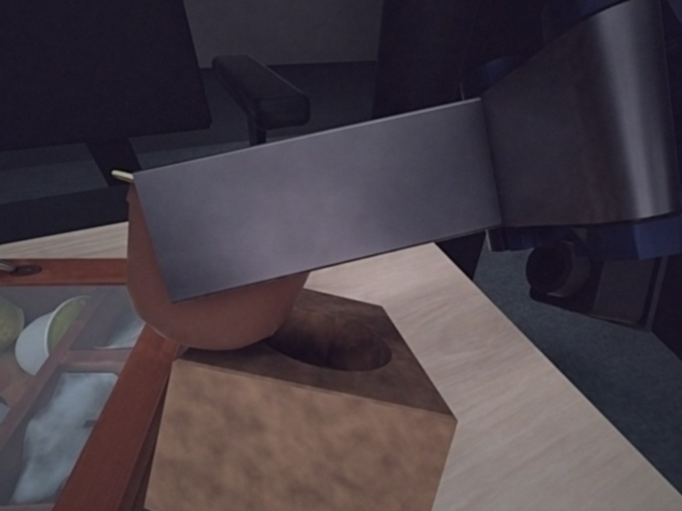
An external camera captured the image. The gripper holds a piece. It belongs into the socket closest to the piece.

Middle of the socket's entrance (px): (323, 334)
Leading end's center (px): (204, 335)
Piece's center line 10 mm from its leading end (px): (215, 298)
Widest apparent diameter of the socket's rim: 142 px
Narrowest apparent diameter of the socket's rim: 53 px
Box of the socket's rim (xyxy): [252, 309, 392, 371]
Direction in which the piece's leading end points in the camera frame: [-0.28, 0.96, 0.02]
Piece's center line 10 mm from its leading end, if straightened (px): (212, 298)
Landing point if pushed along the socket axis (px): (203, 342)
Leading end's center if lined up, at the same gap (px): (325, 329)
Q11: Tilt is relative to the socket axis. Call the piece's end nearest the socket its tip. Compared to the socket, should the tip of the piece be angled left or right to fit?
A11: Right.
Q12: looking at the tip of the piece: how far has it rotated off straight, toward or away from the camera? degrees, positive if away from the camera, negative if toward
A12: -3°
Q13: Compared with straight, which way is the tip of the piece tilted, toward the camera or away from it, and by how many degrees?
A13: Toward the camera, 3°
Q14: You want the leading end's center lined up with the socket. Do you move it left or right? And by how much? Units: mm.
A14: Right, 34.3 mm
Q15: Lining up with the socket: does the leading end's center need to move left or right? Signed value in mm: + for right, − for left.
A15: 34.3
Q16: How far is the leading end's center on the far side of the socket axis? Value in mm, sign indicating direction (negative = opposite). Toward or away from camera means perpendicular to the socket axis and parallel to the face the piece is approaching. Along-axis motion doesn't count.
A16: -21.5
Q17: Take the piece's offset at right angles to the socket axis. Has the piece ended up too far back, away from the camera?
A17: No
